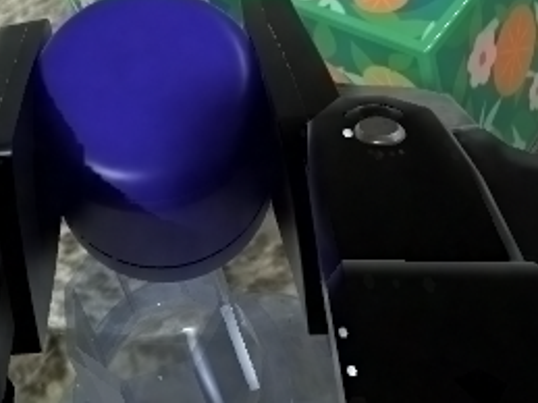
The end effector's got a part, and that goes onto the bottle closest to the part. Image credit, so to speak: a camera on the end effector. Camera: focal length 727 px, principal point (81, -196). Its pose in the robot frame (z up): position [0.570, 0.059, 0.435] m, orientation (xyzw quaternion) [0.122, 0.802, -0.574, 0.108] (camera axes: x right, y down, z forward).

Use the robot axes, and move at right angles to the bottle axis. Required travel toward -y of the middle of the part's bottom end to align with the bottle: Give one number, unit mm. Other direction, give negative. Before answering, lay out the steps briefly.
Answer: Move to the right ≈ -9.0 mm, along [-0.99, -0.16, 0.00]
Move away from the viewer ≈ -3.3 mm, along [0.16, -0.99, 0.00]
y: -9.0 × -0.16 + -3.3 × -0.99 = 4.7 mm
Answer: -4.7

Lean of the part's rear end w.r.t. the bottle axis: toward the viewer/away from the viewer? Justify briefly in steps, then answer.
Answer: Bottom at (161, 163)
20 mm back along its center line: (142, 73)
If it were straight, that would be at (117, 46)
The difference has a component of 29.4 px toward the viewer
At about 5.31 px/mm, that's 29.4 / 5.31 = 5.5 mm
Its rear end leans asin(5.5 / 20) = 16° that way, so its bottom points away from the viewer
Answer: Toward

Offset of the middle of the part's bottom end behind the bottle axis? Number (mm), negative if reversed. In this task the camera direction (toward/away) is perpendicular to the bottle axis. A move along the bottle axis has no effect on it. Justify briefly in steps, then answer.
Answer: Bottom at (161, 163), bottle at (142, 296)
Gap along the axis ≈ 16.0 mm
Pushed straight on, it lands at (193, 247)
Its miss has a component of 22.2 px away from the viewer
Scale that way ≈ 6.65 px/mm
Offset = 22.2 / 6.65 = 3.3 mm
Answer: +3.3

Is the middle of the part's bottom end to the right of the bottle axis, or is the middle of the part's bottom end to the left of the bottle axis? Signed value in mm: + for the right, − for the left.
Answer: +9.0

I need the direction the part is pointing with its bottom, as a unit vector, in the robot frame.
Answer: [0.11, -0.26, -0.96]

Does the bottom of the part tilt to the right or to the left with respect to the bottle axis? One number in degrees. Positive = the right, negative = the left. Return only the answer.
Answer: -4
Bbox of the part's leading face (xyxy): [56, 69, 273, 284]
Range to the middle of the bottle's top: 11.9 cm
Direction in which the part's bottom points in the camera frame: [0.18, 0.81, 0.56]
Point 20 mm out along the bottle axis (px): (97, 189)
